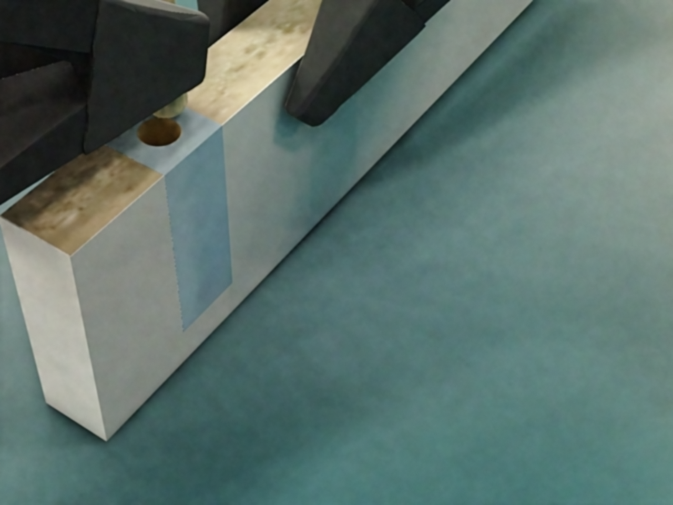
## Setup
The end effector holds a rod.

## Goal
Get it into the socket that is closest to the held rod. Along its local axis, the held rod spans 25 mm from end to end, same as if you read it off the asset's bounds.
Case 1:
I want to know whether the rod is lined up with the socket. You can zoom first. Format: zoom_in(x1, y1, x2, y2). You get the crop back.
zoom_in(110, 60, 210, 160)
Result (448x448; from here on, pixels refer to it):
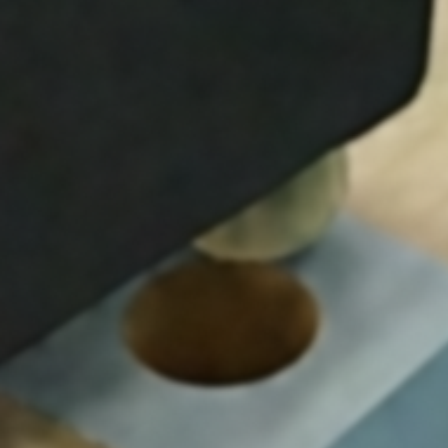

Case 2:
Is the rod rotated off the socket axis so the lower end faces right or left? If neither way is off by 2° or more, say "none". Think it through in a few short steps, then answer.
Lower end at [259, 213]
10 mm back along its center line: [228, 10]
If it were straight, that would be at [243, 17]
The difference has a component of 13.6 px left
At about 25.37 px/mm, that's 13.6 / 25.37 = 0.5 mm
Its back end leans asin(0.5 / 10) = 3° that way, so its lower end points right
Answer: right

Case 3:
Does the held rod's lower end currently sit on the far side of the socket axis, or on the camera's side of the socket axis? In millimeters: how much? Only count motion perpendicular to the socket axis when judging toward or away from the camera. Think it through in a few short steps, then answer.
Lower end at [259, 213], socket at [222, 322]
Gap along the axis ≈ 1.6 mm
Pushed straight in, it lands at [261, 242]
Its miss has a component of 77.5 px away from the camera
Scale that way ≈ 15.74 px/mm
Offset = 77.5 / 15.74 = 4.9 mm
Answer: far side, 4.9 mm

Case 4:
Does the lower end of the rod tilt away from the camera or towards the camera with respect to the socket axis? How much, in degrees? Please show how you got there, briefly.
If it were straight, the rod would be seen about 51° from end-on
It's seen about 54° from end-on
Its back end leans 54 - 51 = 3° away from the camera, so its lower end points towards the camera
Answer: towards, 3°
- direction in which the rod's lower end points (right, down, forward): [0.02, 0.72, 0.69]
